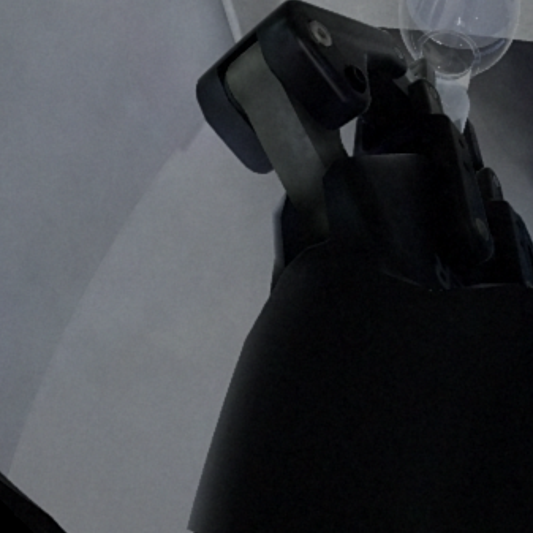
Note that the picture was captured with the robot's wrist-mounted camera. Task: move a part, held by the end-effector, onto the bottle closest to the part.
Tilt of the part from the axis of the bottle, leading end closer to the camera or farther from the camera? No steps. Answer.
Farther
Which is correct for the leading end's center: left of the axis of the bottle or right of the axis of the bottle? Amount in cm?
0.02 cm right
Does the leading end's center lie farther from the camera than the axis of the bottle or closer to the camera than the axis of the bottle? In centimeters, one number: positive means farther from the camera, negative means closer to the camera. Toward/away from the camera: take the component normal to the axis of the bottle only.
0.00
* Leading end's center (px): [435, 101]
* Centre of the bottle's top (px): [446, 59]
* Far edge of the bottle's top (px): [440, 84]
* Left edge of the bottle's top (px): [414, 51]
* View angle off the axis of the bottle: 36 degrees
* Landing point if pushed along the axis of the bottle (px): [446, 59]
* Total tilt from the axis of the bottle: 7 degrees
